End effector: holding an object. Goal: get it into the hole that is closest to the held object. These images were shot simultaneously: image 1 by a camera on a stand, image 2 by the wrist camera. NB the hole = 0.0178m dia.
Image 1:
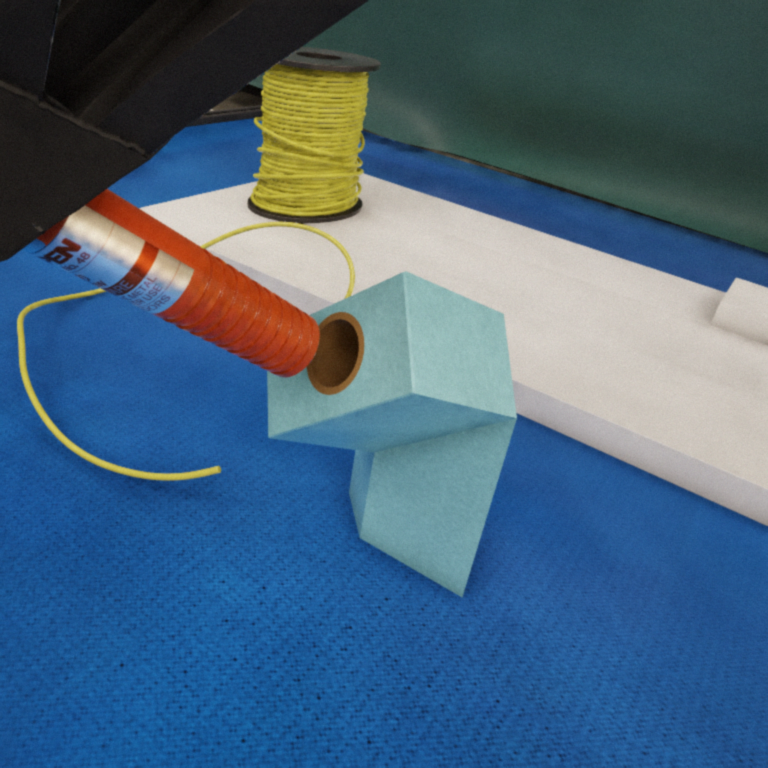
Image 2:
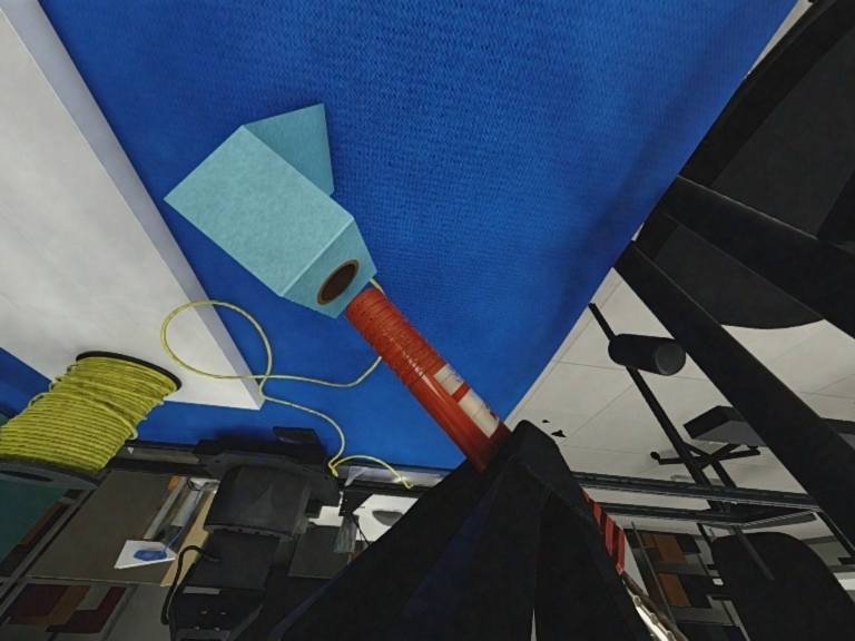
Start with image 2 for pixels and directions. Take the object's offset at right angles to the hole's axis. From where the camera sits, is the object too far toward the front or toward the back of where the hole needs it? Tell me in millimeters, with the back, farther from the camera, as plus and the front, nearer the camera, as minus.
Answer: +2.5 mm

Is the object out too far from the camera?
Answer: Yes

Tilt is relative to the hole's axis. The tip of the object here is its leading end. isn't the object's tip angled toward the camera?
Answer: no

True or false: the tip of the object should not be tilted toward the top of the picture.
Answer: True
